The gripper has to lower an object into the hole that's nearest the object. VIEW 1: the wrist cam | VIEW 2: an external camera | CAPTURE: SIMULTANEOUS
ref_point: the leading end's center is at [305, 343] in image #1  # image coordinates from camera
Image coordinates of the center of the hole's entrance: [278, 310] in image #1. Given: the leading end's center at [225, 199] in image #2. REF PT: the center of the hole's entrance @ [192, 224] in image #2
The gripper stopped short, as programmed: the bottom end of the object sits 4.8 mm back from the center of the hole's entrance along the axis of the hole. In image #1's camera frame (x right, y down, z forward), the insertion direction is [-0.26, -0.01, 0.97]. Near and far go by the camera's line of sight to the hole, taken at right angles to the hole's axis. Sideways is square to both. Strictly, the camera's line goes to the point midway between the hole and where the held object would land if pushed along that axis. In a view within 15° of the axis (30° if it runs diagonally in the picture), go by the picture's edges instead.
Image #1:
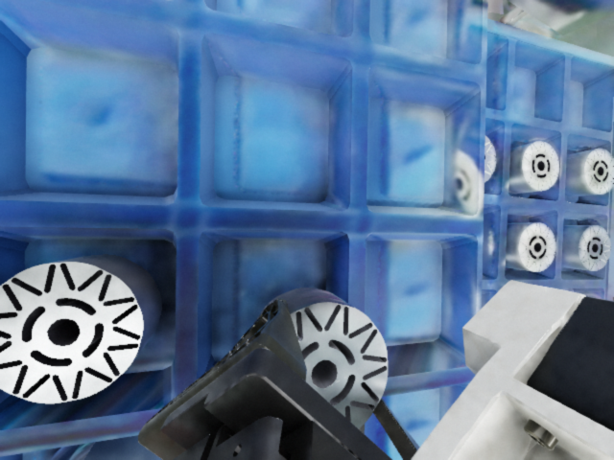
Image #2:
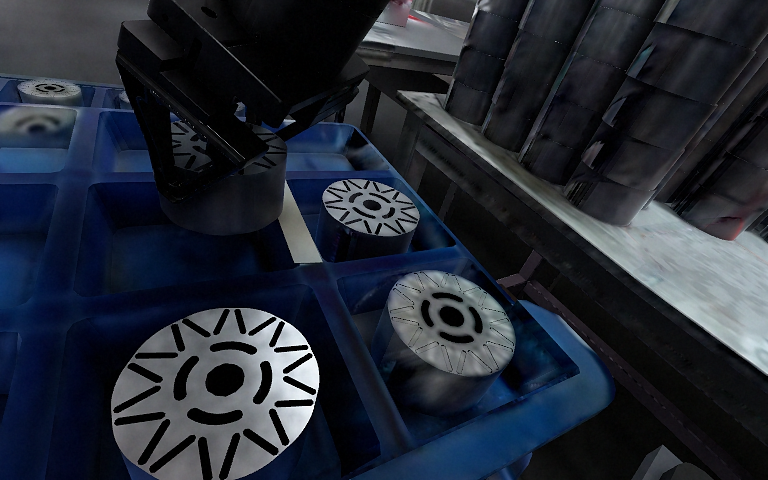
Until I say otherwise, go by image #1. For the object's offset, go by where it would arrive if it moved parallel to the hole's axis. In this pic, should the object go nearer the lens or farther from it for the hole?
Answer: Nearer
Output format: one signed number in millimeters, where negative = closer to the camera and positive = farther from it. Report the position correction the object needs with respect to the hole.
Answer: -27
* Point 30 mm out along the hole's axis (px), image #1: [286, 326]
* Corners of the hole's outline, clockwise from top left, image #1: [198, 228], [350, 231], [347, 381], [196, 401]
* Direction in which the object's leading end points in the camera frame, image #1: [-0.25, 0.01, 0.97]
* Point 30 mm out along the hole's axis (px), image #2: [189, 181]
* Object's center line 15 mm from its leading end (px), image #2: [224, 180]
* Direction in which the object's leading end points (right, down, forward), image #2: [-0.23, 0.77, 0.60]
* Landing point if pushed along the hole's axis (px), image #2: [225, 205]
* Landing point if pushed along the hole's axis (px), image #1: [303, 340]
